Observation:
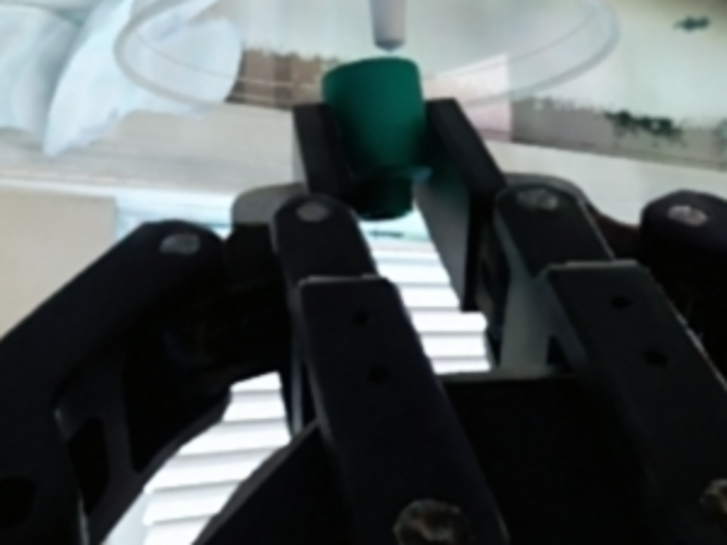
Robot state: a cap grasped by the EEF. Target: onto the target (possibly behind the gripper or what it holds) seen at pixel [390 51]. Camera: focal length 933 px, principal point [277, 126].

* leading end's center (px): [369, 72]
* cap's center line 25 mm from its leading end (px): [382, 205]
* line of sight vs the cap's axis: 70°
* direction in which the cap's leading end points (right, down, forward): [-0.07, -0.95, 0.30]
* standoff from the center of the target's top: 3.1 mm
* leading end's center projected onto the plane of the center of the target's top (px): [368, 56]
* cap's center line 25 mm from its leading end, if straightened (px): [374, 207]

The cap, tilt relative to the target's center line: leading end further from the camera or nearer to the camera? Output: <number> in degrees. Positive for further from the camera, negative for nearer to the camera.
4

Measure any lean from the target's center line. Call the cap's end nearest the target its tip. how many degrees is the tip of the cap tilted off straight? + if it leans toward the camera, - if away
-4°

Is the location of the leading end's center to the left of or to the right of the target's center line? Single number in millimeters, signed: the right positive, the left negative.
-4.0

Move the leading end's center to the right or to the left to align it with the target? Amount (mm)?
right, 4.0 mm

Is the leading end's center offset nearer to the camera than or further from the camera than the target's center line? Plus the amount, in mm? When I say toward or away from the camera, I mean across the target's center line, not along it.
further, 2.2 mm

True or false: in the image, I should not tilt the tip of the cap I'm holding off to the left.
True

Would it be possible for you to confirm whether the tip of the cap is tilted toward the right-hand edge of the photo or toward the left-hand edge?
It is tilted toward the left-hand edge.
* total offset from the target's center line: 4.6 mm
